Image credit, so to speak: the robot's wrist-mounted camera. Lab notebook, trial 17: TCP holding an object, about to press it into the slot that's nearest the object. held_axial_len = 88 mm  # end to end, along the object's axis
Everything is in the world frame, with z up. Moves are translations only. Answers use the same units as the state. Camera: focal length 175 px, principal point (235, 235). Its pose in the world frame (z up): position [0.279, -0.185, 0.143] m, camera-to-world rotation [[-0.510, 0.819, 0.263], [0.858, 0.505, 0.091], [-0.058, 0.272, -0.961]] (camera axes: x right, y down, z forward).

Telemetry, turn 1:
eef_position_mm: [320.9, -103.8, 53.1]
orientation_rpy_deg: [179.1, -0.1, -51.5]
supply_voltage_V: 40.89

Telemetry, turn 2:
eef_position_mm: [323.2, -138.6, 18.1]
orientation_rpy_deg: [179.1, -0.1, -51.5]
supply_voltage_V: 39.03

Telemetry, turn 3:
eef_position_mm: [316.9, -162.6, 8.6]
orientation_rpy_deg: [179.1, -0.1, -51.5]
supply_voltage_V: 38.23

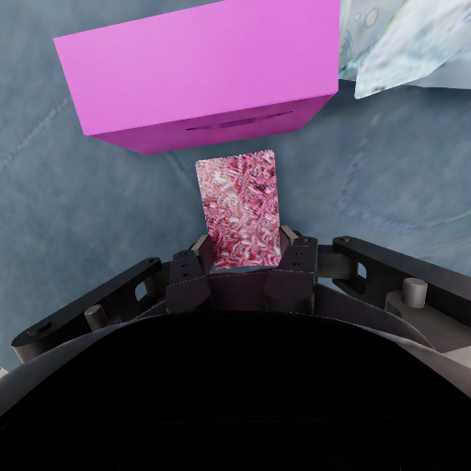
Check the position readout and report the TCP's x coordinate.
316.9 mm

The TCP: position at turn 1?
[320.9, -103.8, 53.1]

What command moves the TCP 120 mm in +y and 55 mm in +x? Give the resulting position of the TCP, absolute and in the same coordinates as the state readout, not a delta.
[371.9, -42.6, 8.6]
